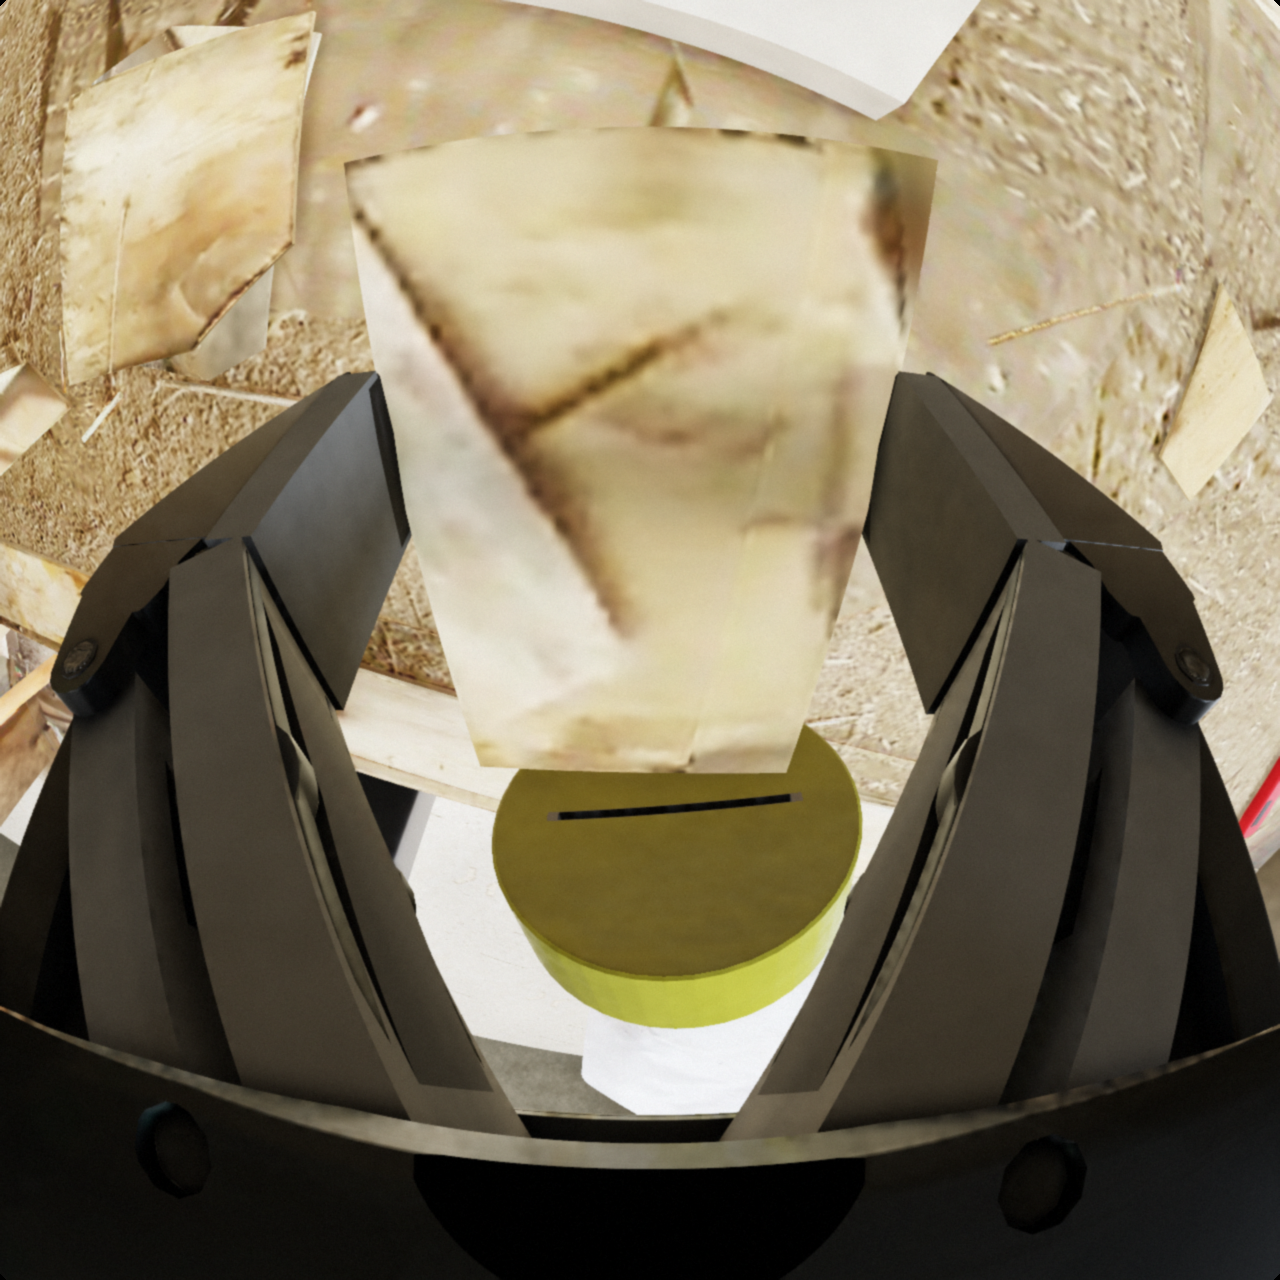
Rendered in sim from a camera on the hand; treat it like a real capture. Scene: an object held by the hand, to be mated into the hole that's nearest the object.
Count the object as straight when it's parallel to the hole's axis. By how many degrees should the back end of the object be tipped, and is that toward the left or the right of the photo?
8°, toward the left.
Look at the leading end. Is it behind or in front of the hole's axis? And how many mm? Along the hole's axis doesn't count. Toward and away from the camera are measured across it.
28.1 mm in front
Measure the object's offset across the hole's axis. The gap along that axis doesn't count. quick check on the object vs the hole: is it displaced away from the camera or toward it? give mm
toward the camera, 28.1 mm
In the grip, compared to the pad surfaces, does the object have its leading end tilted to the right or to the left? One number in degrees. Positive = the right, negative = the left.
-1
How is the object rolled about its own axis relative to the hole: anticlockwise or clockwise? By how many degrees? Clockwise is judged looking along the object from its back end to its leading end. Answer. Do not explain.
1° anticlockwise
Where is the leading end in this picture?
(633, 769)
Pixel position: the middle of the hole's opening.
(673, 809)
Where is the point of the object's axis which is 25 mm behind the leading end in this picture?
(635, 667)
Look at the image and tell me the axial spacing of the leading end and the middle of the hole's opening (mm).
46.6
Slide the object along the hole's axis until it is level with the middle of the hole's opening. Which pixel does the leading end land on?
(658, 896)
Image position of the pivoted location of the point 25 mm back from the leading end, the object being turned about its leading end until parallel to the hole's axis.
(614, 668)
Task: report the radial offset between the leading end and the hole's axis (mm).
29.1
